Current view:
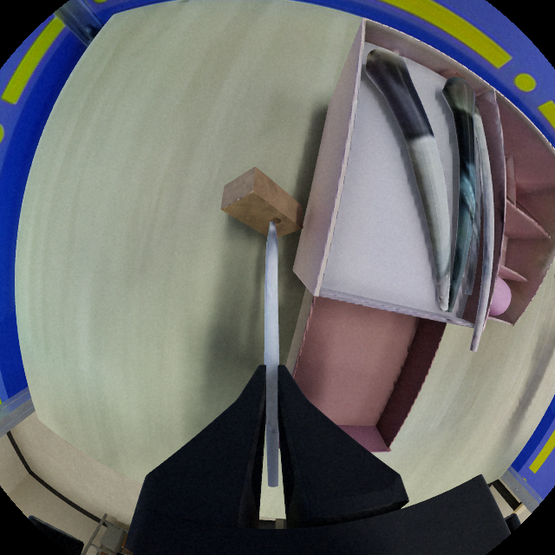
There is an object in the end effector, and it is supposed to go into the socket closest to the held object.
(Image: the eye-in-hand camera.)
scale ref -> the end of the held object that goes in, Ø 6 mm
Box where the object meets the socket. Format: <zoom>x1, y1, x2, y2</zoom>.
<zoom>220, 160, 320, 260</zoom>
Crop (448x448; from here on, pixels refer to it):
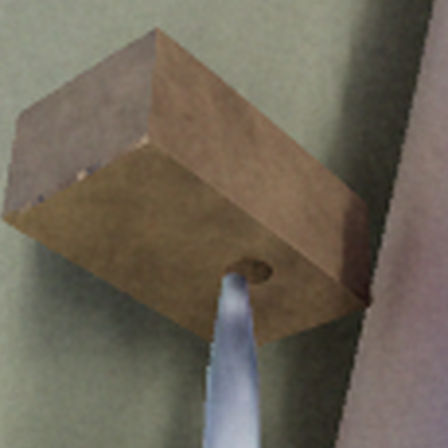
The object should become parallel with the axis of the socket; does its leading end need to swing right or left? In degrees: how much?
Right, 1°
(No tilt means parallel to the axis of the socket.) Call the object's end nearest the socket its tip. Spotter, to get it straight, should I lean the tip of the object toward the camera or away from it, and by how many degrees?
Toward the camera, 6°
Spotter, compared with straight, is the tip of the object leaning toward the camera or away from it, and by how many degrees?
Away from the camera, 6°
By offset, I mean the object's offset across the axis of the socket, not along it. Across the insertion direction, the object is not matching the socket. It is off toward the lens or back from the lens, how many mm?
Toward the lens, 7.9 mm.
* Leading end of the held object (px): [234, 281]
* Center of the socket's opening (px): [249, 271]
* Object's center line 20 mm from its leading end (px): [233, 408]
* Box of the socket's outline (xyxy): [225, 258, 272, 284]
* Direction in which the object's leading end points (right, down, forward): [0.00, -0.91, 0.42]
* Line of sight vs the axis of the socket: 57°
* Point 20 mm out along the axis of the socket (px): [247, 396]
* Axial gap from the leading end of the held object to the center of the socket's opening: 6.6 mm
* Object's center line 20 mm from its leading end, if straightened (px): [231, 416]
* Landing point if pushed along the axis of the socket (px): [235, 240]
